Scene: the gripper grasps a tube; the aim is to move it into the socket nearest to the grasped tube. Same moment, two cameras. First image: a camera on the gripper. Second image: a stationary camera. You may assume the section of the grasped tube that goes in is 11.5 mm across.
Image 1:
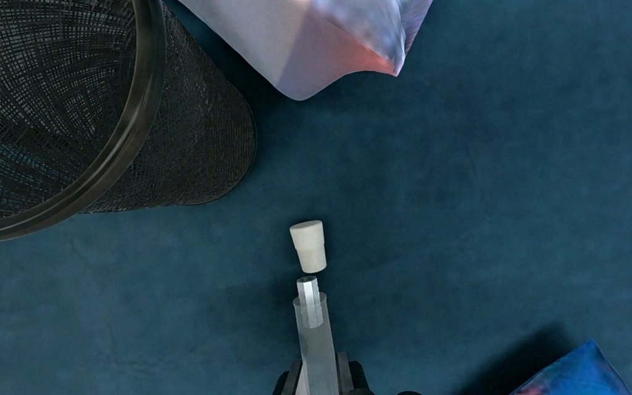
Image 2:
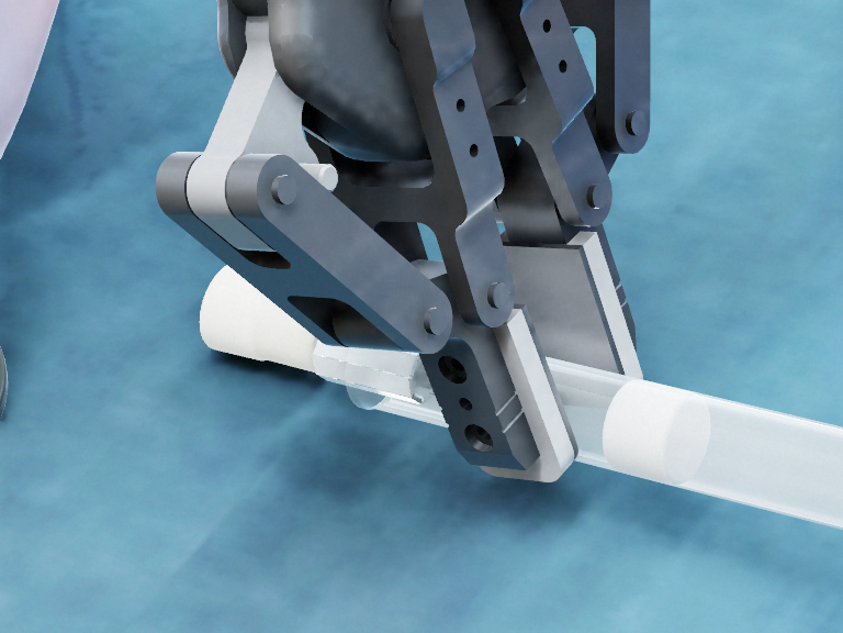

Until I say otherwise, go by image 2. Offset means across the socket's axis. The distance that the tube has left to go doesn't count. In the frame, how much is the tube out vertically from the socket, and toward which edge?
2.1 mm, toward the bottom edge
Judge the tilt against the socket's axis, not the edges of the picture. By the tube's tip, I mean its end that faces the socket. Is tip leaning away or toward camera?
away
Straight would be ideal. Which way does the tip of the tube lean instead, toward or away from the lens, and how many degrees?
Away from the lens, 7°
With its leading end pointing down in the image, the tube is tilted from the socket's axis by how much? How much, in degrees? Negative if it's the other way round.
4
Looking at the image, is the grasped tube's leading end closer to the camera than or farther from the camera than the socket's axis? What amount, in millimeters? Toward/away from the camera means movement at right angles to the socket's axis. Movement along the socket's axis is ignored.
Closer, 6.1 mm
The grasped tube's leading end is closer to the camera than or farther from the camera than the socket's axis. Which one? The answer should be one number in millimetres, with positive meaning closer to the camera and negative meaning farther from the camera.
6.1
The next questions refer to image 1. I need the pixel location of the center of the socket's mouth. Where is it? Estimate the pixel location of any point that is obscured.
(314,267)
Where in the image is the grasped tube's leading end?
(306,279)
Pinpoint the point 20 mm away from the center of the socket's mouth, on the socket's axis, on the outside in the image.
(321,299)
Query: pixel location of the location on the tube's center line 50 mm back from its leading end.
(320,369)
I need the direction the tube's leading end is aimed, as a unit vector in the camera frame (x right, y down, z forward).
[-0.16, -0.98, 0.10]
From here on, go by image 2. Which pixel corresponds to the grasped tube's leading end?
(330,351)
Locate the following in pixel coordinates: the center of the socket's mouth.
(328,340)
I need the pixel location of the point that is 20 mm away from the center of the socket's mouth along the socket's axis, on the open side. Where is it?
(409,368)
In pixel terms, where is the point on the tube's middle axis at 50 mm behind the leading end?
(530,401)
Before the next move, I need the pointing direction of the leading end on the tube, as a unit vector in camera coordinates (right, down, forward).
[-0.81, -0.19, 0.55]
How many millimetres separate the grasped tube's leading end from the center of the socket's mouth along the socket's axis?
4.6 mm
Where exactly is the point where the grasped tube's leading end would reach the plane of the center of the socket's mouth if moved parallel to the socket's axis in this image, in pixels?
(312,345)
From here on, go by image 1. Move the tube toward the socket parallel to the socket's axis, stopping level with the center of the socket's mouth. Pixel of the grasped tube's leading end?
(305,271)
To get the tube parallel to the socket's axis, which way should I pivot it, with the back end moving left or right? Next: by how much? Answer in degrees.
Right, 3°
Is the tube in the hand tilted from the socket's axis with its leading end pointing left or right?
Right
